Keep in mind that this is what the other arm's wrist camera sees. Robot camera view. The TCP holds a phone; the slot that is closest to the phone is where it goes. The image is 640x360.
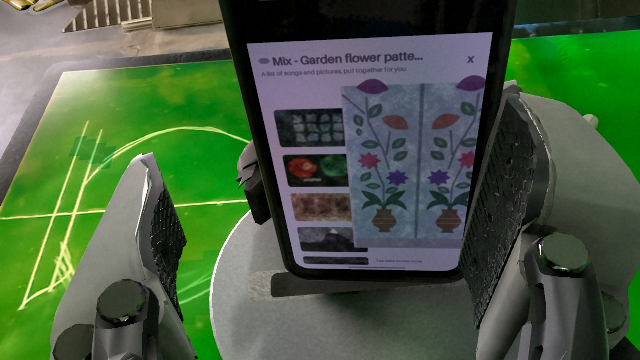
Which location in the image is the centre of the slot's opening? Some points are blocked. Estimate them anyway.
(360, 278)
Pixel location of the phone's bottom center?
(375, 273)
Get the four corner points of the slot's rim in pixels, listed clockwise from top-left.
(270, 273), (447, 258), (454, 282), (270, 297)
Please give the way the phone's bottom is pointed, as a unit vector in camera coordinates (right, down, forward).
[0.10, 0.72, 0.68]
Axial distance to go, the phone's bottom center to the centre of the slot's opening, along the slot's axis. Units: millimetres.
1.9 mm
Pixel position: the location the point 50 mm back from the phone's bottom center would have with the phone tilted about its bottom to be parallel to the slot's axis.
(380, 202)
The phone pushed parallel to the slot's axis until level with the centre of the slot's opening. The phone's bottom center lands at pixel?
(375, 276)
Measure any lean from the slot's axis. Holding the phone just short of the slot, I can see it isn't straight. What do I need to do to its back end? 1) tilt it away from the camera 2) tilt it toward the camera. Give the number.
2
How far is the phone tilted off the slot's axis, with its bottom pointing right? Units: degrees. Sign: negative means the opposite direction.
+4
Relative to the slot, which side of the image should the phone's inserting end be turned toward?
Left
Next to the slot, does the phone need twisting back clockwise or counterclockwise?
counterclockwise
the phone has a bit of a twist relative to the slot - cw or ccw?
cw
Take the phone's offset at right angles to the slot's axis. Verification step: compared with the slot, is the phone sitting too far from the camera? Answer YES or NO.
YES
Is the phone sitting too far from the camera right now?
Yes
